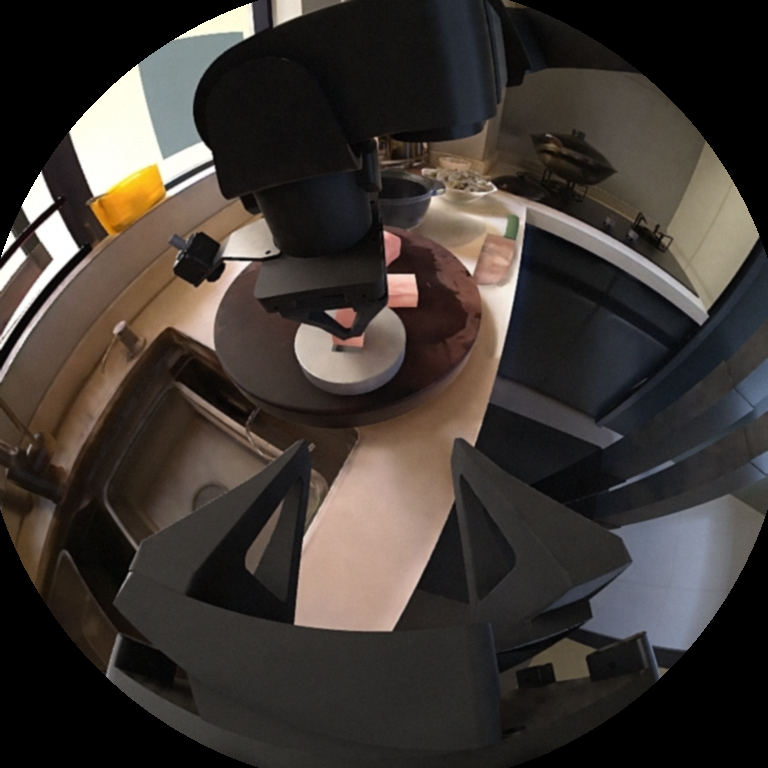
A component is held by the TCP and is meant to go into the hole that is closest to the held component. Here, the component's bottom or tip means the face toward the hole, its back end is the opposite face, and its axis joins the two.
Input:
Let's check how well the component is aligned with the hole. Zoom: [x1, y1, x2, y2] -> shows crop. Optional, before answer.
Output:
[290, 290, 390, 390]
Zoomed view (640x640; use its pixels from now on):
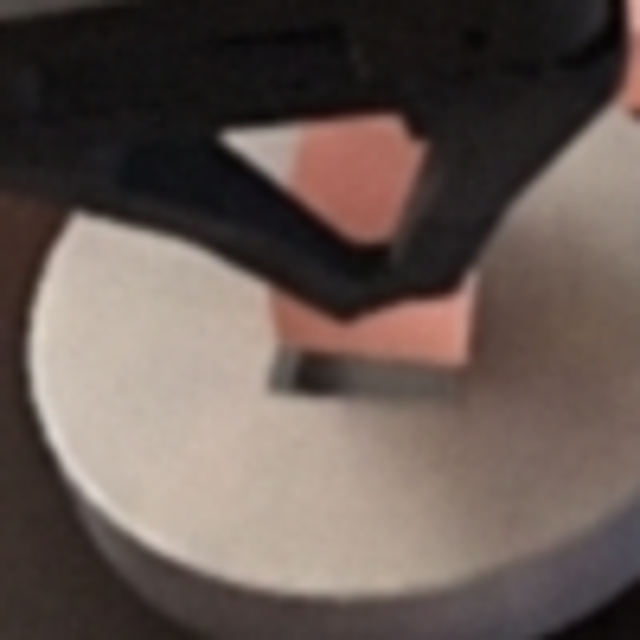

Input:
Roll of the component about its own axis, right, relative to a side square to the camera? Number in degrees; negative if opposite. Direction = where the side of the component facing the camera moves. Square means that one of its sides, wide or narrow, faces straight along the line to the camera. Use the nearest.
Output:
-10

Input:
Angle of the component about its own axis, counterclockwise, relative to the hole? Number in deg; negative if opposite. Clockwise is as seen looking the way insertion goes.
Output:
0

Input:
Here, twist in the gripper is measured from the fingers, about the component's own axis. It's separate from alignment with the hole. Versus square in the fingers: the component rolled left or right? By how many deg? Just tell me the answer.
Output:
7° left

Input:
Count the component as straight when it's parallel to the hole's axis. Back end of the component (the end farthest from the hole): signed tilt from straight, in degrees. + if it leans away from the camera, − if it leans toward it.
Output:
-10°

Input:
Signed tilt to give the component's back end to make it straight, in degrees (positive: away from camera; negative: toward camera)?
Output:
+10°

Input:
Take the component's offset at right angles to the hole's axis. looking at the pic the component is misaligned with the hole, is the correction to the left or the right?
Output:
to the left

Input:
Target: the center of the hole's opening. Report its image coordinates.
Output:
[380, 287]

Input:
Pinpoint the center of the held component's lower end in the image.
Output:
[391, 242]

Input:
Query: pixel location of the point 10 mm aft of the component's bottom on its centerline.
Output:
[389, 201]

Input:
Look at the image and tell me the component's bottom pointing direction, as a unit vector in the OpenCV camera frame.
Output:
[-0.08, 0.38, 0.92]

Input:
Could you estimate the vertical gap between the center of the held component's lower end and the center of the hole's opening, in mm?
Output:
8

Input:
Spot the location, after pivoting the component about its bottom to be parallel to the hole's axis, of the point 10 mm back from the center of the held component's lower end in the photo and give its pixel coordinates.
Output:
[384, 192]

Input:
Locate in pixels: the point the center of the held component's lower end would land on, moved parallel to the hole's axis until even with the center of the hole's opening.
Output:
[396, 278]

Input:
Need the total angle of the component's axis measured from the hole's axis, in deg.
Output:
10
